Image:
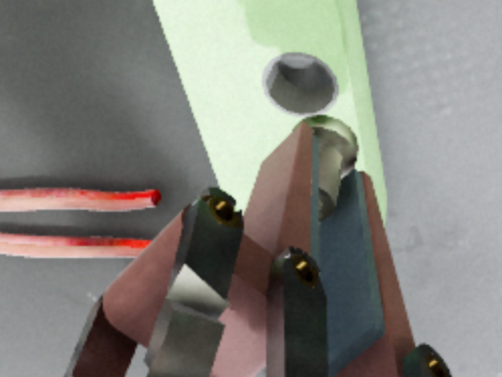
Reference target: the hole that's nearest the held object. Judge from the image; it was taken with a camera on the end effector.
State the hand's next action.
Move the held object 15 mm left and 5 mm toward the camera. Then push it straight in.

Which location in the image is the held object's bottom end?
[324, 142]

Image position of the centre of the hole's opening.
[299, 86]

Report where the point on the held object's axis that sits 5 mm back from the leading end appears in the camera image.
[321, 152]

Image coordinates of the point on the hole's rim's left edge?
[266, 75]

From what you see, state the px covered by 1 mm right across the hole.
2.6

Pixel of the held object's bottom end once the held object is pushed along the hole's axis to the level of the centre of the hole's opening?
[333, 108]

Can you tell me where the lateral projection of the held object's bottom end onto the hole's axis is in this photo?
[287, 118]

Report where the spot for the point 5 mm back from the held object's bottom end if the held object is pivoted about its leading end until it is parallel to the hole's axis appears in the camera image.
[322, 152]
